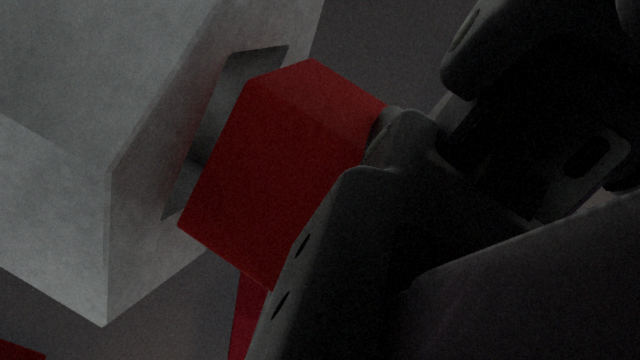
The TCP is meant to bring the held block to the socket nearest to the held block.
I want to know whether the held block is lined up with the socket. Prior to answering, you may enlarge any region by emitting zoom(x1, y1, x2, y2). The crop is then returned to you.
zoom(20, 10, 340, 330)
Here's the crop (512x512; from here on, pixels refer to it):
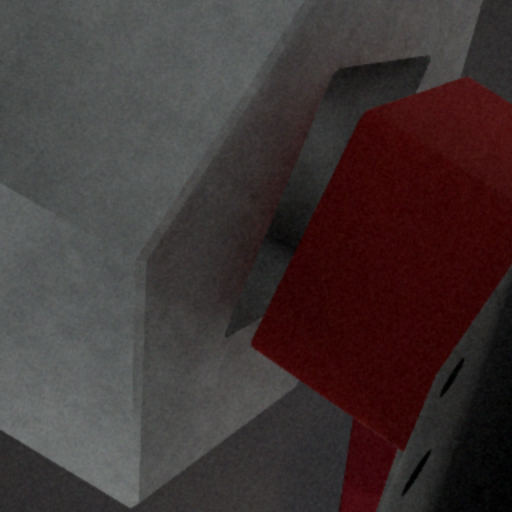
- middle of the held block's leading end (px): x=363, y=203
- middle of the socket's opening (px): x=335, y=187
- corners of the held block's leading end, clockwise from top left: x=362, y=109, x=469, y=73, x=364, y=274, x=245, y=349
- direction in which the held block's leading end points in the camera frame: [-0.83, -0.54, 0.15]
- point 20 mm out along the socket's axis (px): x=476, y=264

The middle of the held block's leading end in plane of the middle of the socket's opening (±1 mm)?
no
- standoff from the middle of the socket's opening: 5.2 mm
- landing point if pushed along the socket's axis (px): x=326, y=183

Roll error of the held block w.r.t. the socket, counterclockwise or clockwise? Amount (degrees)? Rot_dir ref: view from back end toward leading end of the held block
4.7 deg counterclockwise

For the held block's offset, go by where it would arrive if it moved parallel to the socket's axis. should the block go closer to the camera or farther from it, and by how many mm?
farther from the camera, 4.1 mm

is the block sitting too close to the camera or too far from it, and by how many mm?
too close to the camera, 4.1 mm

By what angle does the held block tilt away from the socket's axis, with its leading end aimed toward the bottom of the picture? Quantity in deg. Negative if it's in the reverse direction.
-4.7

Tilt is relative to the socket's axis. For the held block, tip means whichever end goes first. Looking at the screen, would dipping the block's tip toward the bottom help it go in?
Yes
